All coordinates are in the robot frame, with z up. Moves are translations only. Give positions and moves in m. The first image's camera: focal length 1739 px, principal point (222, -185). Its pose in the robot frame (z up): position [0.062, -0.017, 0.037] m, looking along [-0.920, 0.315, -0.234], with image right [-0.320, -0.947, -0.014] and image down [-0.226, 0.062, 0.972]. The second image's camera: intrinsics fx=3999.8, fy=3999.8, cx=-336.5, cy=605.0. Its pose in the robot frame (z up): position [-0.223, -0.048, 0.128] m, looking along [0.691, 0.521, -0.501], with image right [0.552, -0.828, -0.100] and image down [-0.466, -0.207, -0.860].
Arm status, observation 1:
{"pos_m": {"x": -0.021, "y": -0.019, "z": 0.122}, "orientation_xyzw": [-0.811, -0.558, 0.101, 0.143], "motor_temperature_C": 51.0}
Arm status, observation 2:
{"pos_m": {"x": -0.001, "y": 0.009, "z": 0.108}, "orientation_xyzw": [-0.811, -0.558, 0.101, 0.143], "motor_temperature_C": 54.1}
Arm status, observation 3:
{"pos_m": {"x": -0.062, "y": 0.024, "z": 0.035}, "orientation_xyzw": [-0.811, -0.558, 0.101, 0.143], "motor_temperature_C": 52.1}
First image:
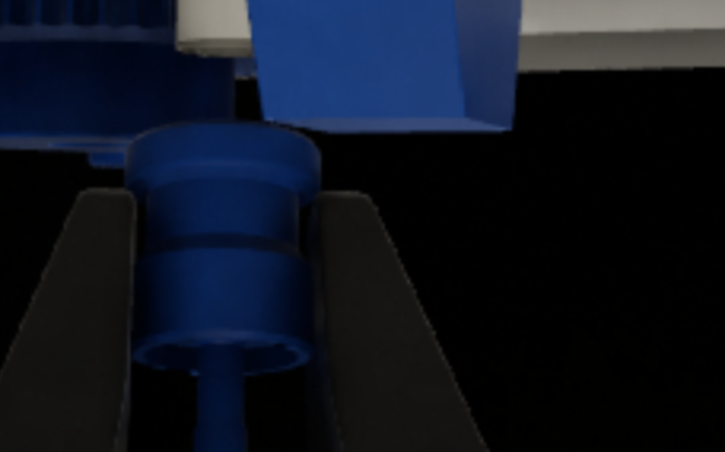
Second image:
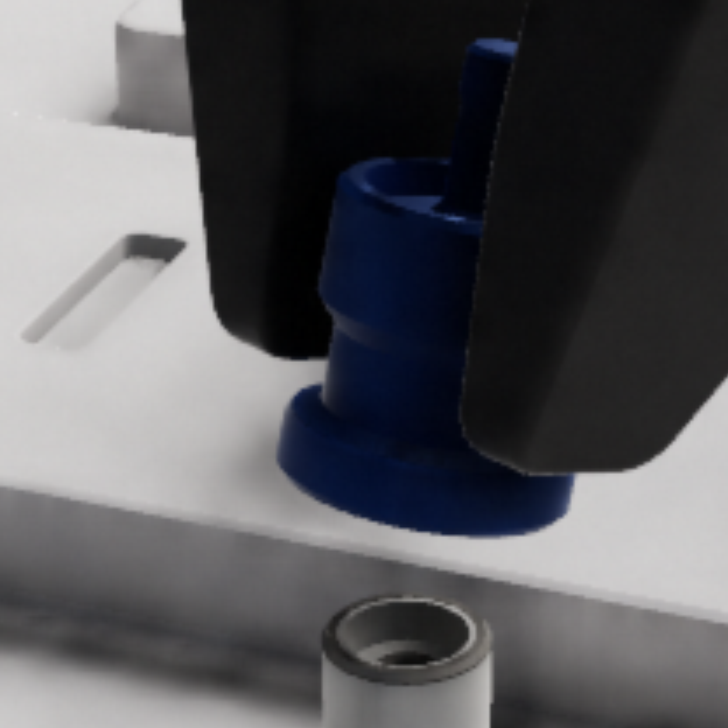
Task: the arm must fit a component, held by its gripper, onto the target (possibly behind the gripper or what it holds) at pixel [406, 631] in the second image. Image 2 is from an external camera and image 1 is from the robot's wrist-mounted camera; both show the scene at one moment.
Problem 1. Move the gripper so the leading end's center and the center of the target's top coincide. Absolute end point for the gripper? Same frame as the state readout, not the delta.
{"x": -0.064, "y": 0.024, "z": 0.028}
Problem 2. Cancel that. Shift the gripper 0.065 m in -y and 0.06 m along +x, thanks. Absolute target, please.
{"x": -0.002, "y": -0.041, "z": 0.035}
